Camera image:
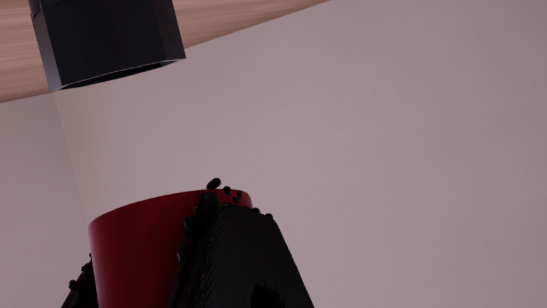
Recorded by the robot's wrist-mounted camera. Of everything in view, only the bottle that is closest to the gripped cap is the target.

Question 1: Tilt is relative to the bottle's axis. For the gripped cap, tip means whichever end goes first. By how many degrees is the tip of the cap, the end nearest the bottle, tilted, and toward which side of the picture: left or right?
3° to the right
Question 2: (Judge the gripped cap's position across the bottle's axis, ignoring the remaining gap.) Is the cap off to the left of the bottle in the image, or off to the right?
It's off to the right.
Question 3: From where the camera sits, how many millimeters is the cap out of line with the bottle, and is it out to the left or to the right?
3.2 mm, to the right
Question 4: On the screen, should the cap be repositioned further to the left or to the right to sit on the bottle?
It should be repositioned further to the left.
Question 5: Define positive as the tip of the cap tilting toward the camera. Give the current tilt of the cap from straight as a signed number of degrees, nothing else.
-21
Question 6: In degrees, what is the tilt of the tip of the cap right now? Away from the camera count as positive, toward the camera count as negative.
+21°
